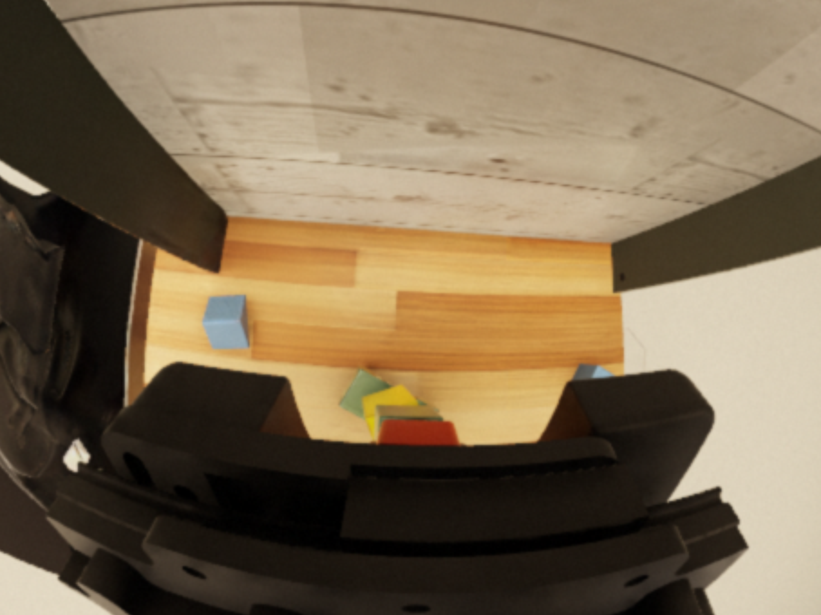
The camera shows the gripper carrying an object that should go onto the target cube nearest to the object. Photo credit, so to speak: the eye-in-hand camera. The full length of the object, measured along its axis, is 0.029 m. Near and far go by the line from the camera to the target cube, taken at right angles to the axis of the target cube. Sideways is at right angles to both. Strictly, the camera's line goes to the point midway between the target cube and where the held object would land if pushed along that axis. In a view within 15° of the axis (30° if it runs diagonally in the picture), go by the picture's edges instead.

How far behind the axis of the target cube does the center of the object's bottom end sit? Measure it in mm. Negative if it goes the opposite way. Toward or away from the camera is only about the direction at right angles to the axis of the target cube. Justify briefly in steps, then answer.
Leading end at [416, 452], target cube at [410, 447]
Gap along the axis ≈ 17.9 mm
Pushed straight on, it lands at [410, 441]
Its miss has a component of 5.8 px toward the viewer
Scale that way ≈ 2.05 px/mm
Offset = 5.8 / 2.05 = 2.8 mm
Answer: -2.8
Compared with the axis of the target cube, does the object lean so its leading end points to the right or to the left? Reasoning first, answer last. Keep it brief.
Leading end at [416, 452]
10 mm back along its center line: [416, 461]
If it were straight, that would be at [420, 459]
The difference has a component of 4.5 px to the left
At about 2.61 px/mm, that's 4.5 / 2.61 = 1.7 mm
Its tail end leans asin(1.7 / 10) = 10° that way, so its leading end points to the right
Answer: Right
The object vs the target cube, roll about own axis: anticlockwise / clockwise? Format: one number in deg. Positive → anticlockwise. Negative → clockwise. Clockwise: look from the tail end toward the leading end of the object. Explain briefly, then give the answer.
Across its leading end, its midline runs from [380, 450] to [453, 453]
Matched to the target cube, that would run from [380, 450] to [452, 453]
So it's rolled about 1° anticlockwise
Answer: 1
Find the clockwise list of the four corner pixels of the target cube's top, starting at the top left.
[378, 416], [444, 416], [440, 476], [376, 476]
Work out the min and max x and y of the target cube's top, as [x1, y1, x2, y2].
[376, 416, 444, 476]
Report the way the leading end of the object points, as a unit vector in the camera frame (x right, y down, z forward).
[0.04, 0.18, 0.98]
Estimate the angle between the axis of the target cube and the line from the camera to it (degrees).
19
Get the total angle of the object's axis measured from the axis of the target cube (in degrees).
10
